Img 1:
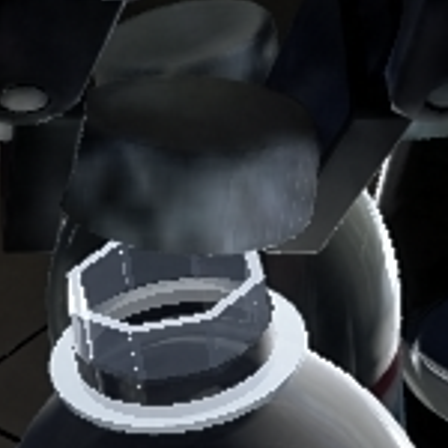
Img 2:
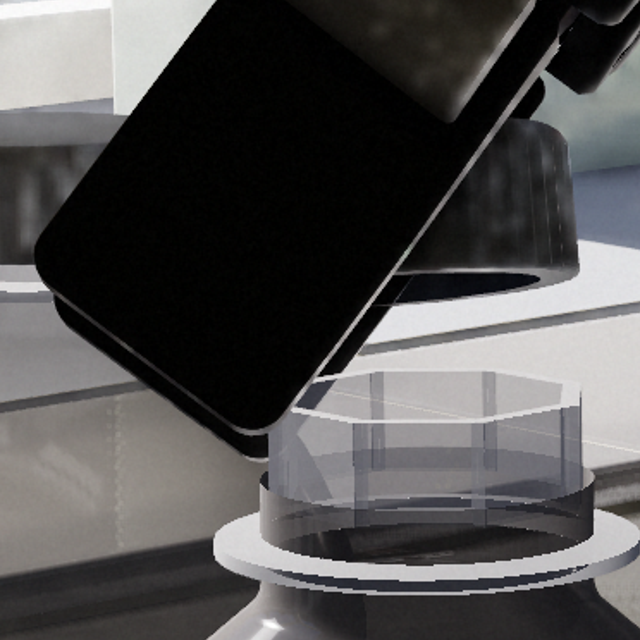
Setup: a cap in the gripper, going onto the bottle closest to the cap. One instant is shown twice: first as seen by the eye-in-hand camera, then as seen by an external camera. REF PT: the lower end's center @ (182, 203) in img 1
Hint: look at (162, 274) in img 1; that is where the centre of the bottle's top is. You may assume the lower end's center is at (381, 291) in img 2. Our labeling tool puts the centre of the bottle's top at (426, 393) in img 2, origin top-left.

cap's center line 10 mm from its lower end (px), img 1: (191, 122)
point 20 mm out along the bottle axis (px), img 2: (423, 127)
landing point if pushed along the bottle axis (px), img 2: (382, 384)
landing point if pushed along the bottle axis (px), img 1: (190, 254)

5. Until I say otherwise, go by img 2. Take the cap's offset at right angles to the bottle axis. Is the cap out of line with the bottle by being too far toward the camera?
No

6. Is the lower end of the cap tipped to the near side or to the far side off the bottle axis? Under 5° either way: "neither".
near side

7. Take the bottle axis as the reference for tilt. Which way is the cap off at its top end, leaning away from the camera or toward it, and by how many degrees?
Away from the camera, 14°

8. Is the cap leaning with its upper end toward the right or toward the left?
Its upper end is leaning toward the left.

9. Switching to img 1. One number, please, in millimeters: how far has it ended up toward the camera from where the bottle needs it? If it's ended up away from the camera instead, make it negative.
-4 mm

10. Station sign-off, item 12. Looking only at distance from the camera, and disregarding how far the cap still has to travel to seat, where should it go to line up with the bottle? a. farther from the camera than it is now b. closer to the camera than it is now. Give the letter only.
b
